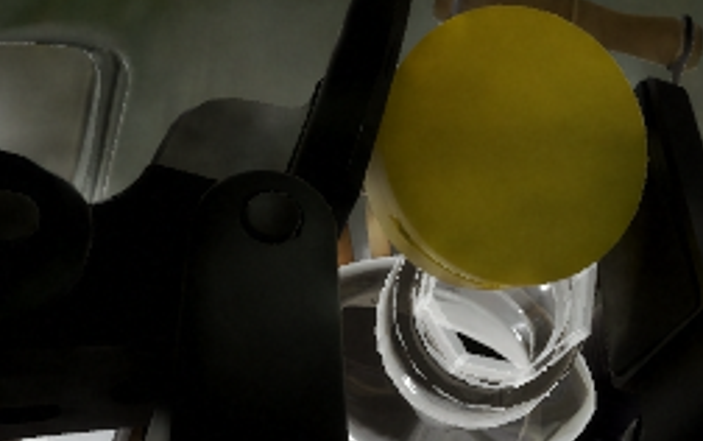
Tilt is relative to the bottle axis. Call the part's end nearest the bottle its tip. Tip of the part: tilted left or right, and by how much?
Left by 6°

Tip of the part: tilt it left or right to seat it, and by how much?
Right by 6°

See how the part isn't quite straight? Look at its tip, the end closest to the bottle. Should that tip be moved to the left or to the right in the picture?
Right

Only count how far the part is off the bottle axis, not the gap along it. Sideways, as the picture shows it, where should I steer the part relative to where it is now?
Further right

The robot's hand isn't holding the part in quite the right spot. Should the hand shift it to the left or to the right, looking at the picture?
It should shift it to the right.

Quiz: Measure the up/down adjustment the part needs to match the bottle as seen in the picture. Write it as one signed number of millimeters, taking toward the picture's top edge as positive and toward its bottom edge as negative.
-10 mm

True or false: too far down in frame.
False

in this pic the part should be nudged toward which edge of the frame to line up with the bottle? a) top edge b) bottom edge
b

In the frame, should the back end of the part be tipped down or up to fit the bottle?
up

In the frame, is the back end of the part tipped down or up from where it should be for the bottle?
down
